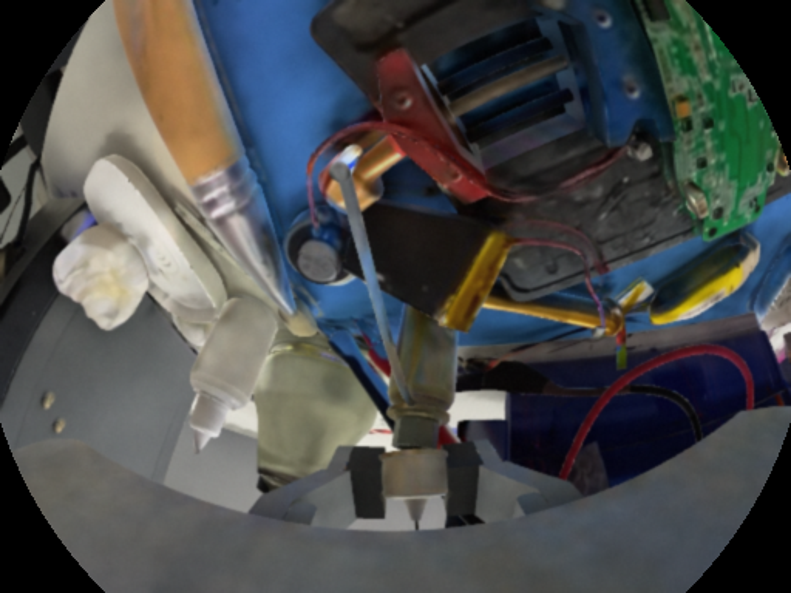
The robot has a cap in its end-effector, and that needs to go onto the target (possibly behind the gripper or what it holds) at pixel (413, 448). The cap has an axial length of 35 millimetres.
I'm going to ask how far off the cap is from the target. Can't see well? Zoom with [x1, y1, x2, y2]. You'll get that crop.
[330, 420, 490, 580]
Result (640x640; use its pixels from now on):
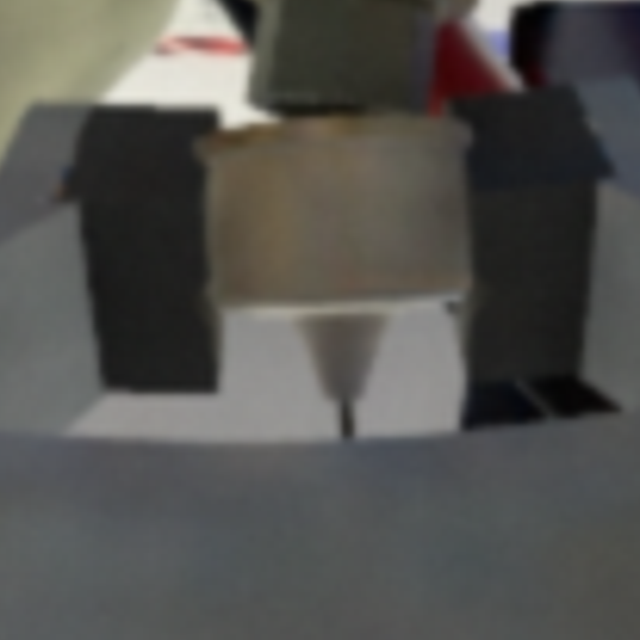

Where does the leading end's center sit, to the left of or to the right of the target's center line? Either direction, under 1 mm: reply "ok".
ok

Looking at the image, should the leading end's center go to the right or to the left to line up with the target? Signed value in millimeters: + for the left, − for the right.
0

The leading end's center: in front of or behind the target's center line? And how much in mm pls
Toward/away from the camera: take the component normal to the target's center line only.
Unclear from this view: probably between 6 mm in front and 6 mm behind. I'd look again from closer, or from another side.
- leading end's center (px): (333, 141)
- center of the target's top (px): (335, 115)
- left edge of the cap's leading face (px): (194, 144)
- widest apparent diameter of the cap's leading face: 277 px
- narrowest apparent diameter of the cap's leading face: 46 px
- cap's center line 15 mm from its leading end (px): (341, 342)
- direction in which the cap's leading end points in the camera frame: [-0.02, -0.74, 0.67]
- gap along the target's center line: 3 mm
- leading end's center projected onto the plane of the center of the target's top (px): (338, 105)
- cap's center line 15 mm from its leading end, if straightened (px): (302, 340)
